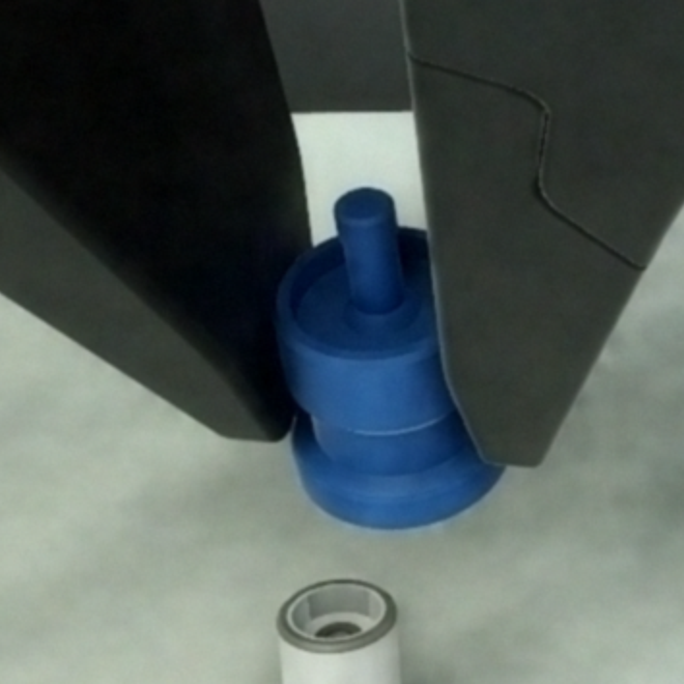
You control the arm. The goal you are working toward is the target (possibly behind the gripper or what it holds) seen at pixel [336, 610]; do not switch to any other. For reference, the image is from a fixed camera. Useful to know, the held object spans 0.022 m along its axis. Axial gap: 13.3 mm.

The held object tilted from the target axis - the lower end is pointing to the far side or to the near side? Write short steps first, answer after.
If it were straight, the held object would be seen about 59° from end-on
It's seen about 43° from end-on
Its upper end leans 59 - 43 = 16° to the near side, so its lower end points to the far side
So: Far side
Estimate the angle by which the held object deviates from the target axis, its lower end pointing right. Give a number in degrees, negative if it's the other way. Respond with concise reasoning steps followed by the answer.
Lower end at (405, 453)
20 mm back along its center line: (368, 231)
If it were straight, that would be at (389, 184)
The difference has a component of 25.9 px left
At about 16.38 px/mm, that's 25.9 / 16.38 = 1.6 mm
Its upper end leans asin(1.6 / 20) = 5° that way, so its lower end points right
So: 5
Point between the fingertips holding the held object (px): (383, 411)
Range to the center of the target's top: 14.2 cm
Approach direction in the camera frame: [-0.04, 0.89, 0.46]
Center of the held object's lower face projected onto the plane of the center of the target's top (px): (414, 612)
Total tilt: 16°
